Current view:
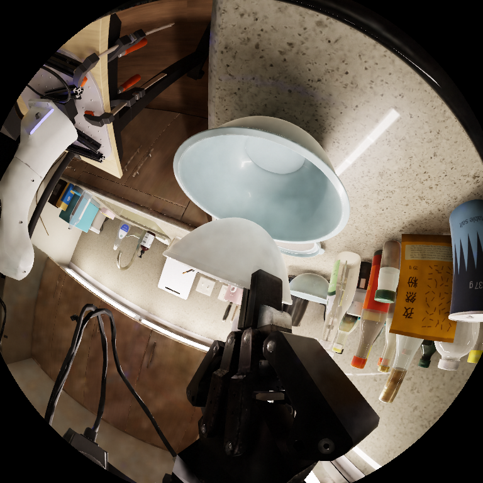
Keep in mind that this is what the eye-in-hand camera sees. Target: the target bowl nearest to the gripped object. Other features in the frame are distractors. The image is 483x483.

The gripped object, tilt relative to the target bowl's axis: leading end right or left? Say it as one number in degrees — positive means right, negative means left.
0

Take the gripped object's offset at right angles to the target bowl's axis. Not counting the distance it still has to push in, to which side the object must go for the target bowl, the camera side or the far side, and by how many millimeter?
To the camera side, 10 mm.

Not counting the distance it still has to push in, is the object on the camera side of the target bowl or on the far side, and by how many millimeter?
On the far side, 10 mm.
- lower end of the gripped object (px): (247, 225)
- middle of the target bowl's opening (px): (255, 203)
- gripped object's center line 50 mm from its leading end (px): (230, 271)
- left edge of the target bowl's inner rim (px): (181, 177)
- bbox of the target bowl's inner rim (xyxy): [180, 135, 341, 240]
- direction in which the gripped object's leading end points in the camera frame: [0.35, -0.90, 0.26]
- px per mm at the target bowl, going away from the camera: 0.5
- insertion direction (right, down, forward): [0.34, -0.90, 0.27]
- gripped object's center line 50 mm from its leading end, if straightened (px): (230, 271)
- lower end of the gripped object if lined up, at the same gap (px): (248, 222)
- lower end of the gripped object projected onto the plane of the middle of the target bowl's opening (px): (254, 207)
